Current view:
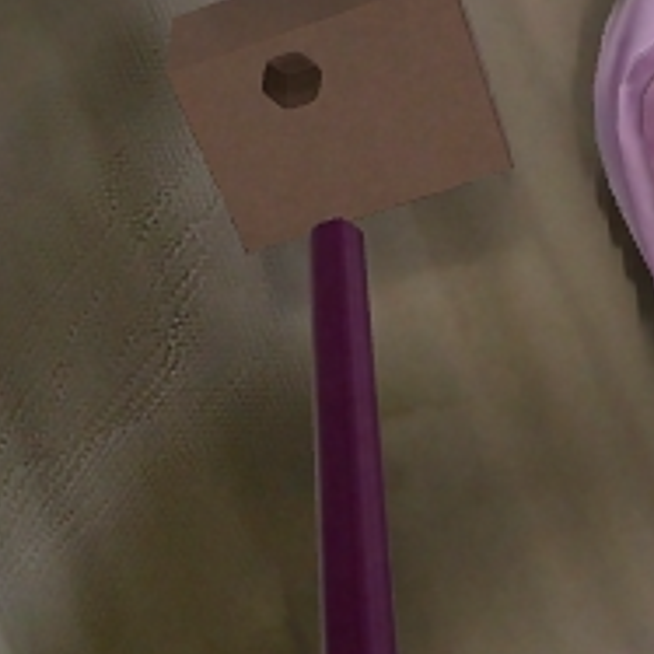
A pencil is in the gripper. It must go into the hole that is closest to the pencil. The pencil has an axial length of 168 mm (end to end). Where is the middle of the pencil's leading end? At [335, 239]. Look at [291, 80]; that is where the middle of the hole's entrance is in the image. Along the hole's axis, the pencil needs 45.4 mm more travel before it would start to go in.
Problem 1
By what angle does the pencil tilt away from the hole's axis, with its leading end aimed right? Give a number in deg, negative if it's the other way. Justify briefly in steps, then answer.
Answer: Leading end at [335, 239]
50 mm back along its center line: [349, 486]
If it were straight, that would be at [346, 463]
The difference has a component of 2.9 px right
At about 8.65 px/mm, that's 2.9 / 8.65 = 0.3 mm
Its rear end leans asin(0.3 / 50) = 0° that way
Answer: 0
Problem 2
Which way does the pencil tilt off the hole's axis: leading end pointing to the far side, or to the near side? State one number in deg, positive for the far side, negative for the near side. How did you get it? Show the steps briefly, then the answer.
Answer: If it were straight, the pencil would be seen about 31° from end-on
It's seen about 35° from end-on
Its rear end leans 35 - 31 = 4° to the far side, so its leading end points to the near side
Answer: -4
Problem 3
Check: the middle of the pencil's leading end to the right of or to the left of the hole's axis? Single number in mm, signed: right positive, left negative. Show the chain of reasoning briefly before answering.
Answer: Leading end at [335, 239], hole at [291, 80]
Gap along the axis ≈ 45.4 mm
Pushed straight in, it lands at [328, 98]
Its miss has a component of 36.0 px right
Scale that way ≈ 6.08 px/mm
Offset = 36.0 / 6.08 = 5.9 mm
Answer: 5.9
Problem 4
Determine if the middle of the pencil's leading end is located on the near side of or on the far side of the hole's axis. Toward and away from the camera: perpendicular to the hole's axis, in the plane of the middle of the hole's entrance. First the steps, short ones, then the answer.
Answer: Leading end at [335, 239], hole at [291, 80]
Gap along the axis ≈ 45.4 mm
Pushed straight in, it lands at [328, 98]
Its miss has a component of 18.7 px to the far side
Scale that way ≈ 5.6 px/mm
Offset = 18.7 / 5.6 = 3.3 mm
Answer: Far side
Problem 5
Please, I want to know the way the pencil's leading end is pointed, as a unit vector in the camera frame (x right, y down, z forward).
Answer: [-0.01, -0.65, 0.76]
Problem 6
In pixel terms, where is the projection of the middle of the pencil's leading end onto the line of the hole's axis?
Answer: [292, 220]
